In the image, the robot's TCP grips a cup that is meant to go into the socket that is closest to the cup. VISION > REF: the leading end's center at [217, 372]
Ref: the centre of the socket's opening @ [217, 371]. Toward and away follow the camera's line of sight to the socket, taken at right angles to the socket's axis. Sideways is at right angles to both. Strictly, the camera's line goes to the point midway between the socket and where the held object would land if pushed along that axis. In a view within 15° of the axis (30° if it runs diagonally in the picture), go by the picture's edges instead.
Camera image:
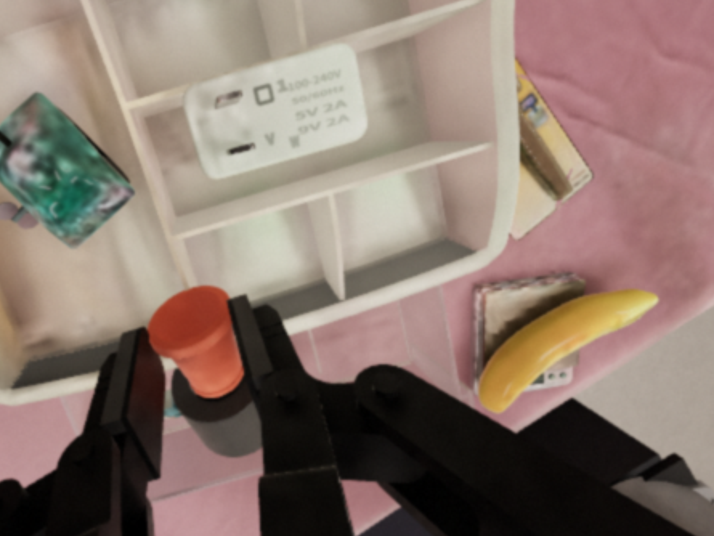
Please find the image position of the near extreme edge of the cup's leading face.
[229, 392]
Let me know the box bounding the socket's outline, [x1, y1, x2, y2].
[188, 344, 247, 401]
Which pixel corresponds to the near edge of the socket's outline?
[231, 394]
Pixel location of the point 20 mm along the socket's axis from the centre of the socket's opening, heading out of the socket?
[201, 342]
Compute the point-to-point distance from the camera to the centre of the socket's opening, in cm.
17.2 cm
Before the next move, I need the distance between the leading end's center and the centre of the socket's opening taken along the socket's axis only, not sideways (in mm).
19.6 mm
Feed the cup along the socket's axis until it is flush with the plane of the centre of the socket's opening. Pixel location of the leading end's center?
[234, 401]
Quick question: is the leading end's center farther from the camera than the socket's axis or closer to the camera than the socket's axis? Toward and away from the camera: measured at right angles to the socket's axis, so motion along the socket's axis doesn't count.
closer
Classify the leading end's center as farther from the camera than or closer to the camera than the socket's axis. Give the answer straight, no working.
closer
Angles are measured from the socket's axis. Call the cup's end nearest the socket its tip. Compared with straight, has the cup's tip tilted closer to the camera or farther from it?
Closer to the camera.
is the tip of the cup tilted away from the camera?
no
